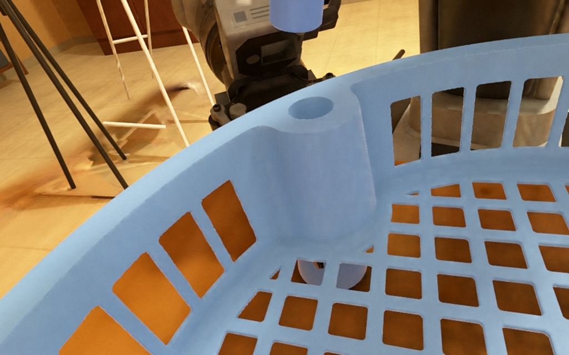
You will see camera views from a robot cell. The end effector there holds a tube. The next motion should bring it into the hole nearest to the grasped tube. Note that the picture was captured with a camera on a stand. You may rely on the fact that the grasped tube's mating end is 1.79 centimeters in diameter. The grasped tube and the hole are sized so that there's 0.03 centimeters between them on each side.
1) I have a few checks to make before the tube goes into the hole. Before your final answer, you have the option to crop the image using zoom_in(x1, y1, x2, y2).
zoom_in(200, 10, 390, 200)
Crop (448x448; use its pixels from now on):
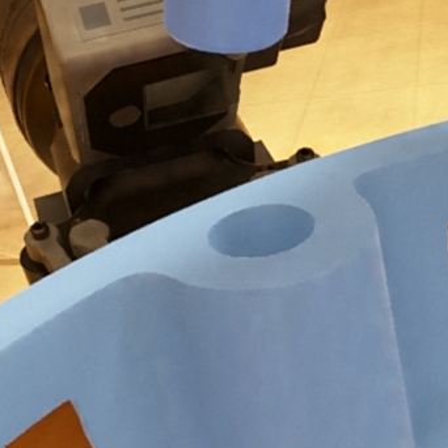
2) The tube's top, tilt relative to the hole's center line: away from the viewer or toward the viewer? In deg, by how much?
5° toward
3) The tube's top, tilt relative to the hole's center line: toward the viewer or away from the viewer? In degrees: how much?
5° toward
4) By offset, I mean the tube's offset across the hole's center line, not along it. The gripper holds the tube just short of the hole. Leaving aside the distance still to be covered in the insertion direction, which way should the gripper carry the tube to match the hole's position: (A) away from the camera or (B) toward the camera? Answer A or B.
A
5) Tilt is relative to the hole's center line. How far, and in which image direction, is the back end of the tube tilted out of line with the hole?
11° to the right
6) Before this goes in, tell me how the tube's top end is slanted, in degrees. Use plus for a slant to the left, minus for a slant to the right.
-11°
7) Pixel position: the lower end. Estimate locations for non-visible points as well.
(224, 32)
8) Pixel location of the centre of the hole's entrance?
(260, 229)
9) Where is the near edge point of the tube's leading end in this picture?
(226, 56)
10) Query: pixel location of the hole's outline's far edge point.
(257, 205)
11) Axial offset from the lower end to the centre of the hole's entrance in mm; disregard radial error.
33.6 mm
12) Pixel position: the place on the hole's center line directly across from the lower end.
(232, 27)
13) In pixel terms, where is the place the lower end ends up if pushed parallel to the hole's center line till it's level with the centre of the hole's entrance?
(254, 236)
